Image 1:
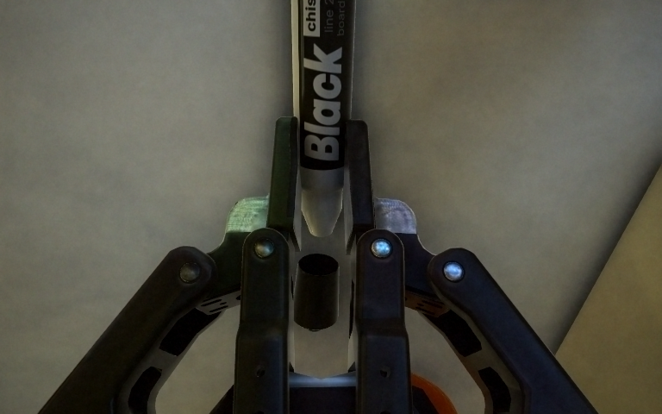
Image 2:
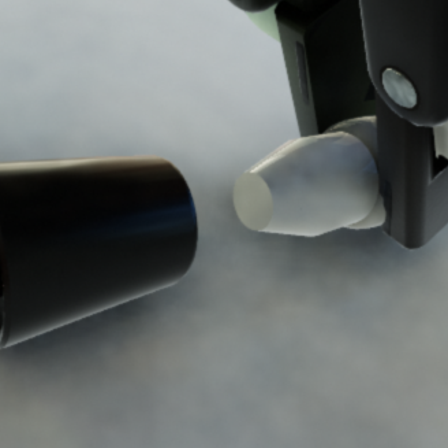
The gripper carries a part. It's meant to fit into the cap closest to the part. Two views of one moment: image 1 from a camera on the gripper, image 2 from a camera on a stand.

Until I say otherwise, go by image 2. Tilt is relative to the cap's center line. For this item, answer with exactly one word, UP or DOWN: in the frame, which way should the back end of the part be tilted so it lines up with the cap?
DOWN
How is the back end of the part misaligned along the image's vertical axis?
Tilted up
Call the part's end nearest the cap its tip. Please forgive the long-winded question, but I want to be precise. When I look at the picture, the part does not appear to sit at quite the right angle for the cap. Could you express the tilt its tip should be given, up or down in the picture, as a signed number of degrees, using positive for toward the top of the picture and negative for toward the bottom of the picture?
+5°
